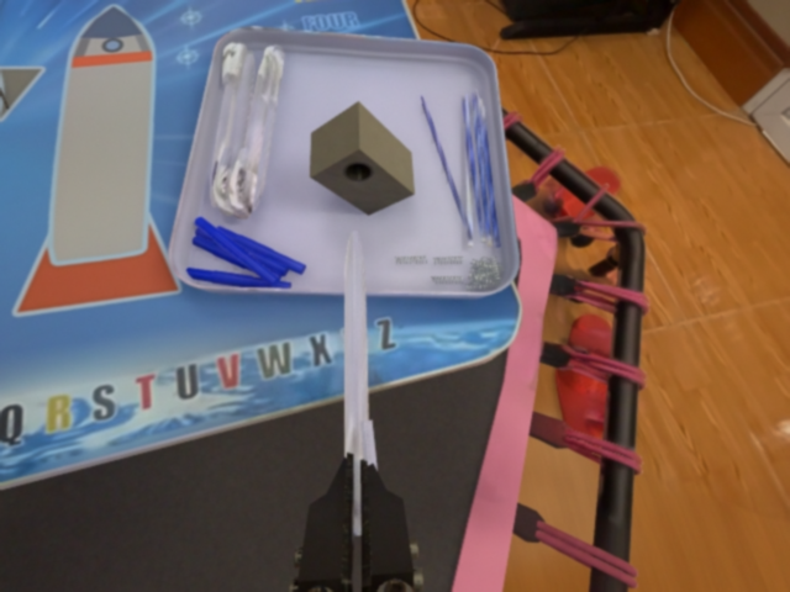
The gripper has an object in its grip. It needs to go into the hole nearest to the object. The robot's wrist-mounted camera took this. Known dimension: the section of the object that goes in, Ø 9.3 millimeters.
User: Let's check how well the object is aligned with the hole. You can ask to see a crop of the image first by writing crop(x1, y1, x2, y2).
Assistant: crop(260, 110, 470, 320)
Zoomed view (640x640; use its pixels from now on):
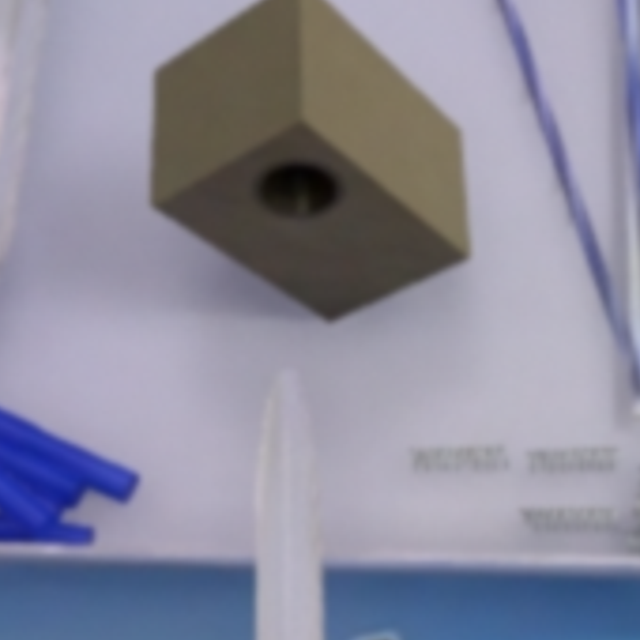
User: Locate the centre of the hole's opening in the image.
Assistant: [298, 190]
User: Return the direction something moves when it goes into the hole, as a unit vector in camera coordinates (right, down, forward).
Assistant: [-0.05, -0.93, 0.36]
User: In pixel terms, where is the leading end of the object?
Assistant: [287, 374]
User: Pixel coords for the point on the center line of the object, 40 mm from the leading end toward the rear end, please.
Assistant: [289, 613]
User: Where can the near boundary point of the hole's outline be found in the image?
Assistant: [298, 164]
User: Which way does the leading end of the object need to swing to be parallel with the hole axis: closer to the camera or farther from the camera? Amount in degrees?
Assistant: Farther, 1°
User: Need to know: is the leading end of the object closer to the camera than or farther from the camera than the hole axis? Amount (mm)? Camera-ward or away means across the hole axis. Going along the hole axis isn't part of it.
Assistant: Farther, 3.9 mm
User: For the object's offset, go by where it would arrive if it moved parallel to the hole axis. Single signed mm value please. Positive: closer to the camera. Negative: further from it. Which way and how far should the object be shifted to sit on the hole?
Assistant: 3.9
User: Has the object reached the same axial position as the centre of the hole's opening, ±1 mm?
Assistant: No
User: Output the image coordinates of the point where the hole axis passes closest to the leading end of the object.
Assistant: [302, 362]
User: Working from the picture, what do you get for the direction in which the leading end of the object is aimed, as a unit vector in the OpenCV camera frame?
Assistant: [-0.04, -0.94, 0.34]
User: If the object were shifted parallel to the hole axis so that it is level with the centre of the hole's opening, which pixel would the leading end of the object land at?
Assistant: [284, 204]
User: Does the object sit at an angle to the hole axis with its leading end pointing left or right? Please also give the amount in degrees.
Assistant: 0°
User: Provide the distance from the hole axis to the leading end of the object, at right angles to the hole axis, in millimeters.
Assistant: 4.6 mm
